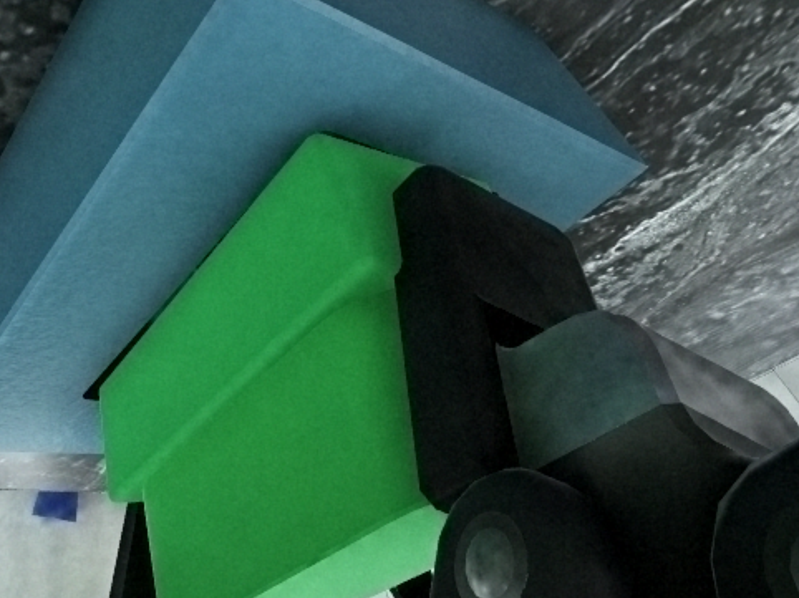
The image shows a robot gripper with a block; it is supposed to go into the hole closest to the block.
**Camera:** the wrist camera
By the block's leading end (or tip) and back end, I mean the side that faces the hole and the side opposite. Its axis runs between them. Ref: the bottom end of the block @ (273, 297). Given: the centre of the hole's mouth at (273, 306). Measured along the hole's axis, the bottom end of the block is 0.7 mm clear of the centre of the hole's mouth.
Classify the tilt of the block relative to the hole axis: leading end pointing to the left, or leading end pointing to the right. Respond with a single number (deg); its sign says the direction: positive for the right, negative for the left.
0
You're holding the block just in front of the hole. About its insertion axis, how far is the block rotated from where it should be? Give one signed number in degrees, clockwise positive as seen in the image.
-3°
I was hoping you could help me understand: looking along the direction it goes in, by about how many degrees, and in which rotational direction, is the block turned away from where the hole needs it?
3° counterclockwise
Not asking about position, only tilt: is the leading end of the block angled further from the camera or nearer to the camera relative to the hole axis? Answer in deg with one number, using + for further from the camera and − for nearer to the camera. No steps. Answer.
-1
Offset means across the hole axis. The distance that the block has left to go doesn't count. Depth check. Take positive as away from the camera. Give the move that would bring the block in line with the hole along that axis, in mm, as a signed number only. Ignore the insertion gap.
+3.8
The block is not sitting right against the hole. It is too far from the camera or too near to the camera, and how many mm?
Too near to the camera, by 3.8 mm.
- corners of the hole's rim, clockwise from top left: (319, 127), (503, 195), (246, 410), (79, 399)
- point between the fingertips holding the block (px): (316, 327)
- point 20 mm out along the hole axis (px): (309, 428)
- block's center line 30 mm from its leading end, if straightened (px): (334, 500)
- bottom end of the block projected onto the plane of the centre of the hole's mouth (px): (272, 293)
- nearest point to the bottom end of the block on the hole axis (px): (274, 310)
